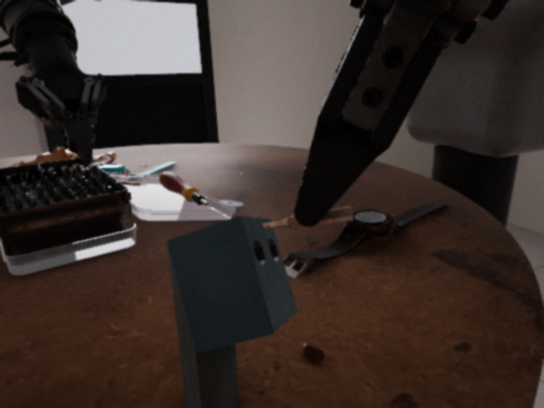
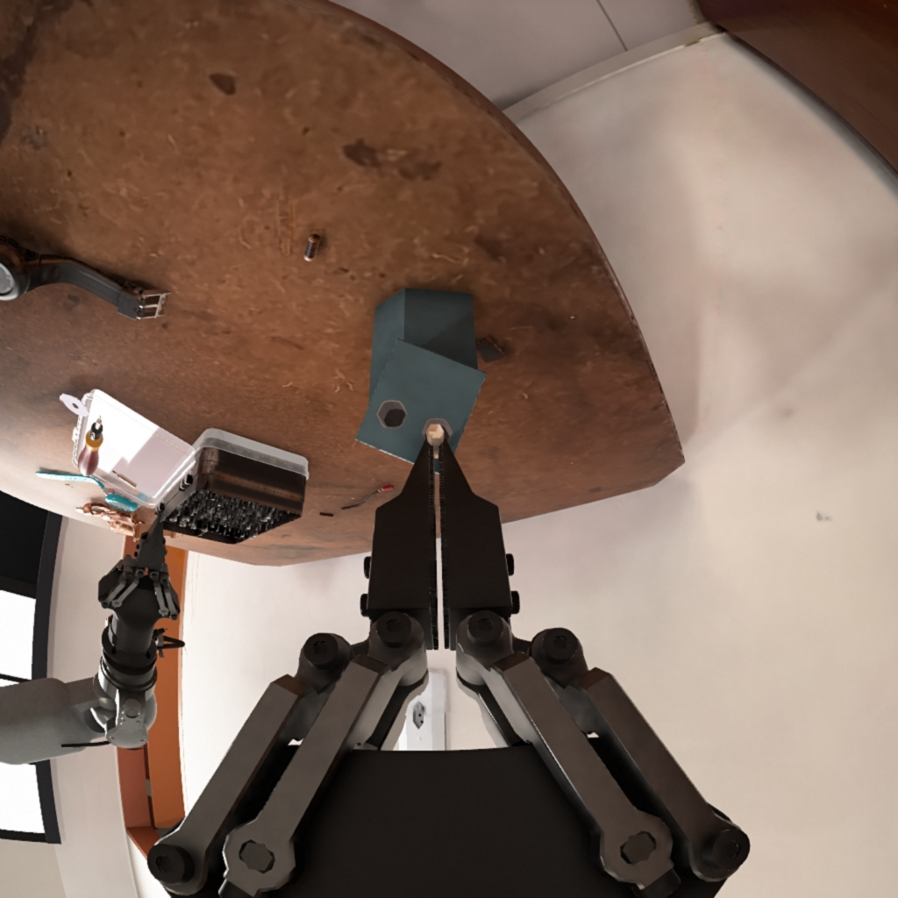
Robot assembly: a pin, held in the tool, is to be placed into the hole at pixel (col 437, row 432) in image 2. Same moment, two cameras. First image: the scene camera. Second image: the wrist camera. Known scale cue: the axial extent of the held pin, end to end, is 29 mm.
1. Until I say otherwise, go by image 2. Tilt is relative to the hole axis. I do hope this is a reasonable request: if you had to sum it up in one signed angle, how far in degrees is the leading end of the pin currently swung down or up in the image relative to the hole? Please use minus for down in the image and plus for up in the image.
-10°

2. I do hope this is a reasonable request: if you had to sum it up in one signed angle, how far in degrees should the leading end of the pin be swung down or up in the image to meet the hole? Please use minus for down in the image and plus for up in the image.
+10°

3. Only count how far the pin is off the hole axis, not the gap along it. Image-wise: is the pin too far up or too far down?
Too far down

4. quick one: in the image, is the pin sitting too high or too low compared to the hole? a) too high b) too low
b
